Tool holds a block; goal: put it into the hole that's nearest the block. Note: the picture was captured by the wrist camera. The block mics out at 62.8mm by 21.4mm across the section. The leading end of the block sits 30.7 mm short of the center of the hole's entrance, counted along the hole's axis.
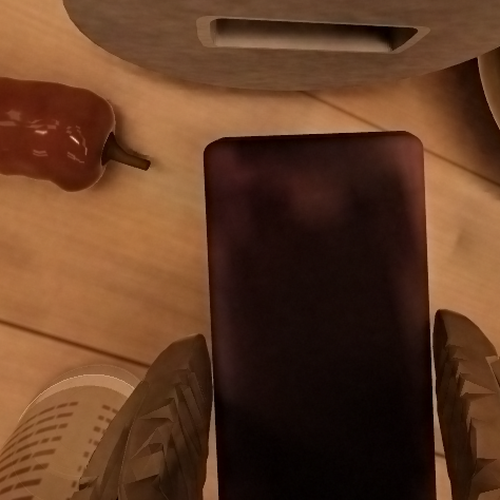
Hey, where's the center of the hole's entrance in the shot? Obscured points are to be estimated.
(313, 37)
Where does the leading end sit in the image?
(312, 134)
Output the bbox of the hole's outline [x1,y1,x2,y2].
[209, 17, 422, 52]
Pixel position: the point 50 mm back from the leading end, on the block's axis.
(319, 299)
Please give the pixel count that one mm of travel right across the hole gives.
3.2
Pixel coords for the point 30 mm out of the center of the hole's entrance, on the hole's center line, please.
(318, 131)
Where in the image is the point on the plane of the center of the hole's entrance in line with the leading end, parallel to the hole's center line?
(308, 39)
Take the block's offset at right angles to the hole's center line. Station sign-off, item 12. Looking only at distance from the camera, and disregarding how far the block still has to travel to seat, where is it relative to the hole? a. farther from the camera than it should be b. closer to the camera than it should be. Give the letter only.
a
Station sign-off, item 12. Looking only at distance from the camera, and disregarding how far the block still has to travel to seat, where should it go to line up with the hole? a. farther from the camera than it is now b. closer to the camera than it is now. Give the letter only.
b
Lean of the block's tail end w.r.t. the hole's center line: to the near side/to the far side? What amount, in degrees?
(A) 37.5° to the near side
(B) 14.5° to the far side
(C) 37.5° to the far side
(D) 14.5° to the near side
B
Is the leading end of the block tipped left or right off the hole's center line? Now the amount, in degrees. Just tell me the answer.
Right, 0.2°
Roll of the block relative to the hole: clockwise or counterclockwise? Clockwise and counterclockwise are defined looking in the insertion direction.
Counterclockwise
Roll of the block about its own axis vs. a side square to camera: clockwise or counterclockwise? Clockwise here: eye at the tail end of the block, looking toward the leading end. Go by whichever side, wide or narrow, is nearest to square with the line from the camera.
Counterclockwise
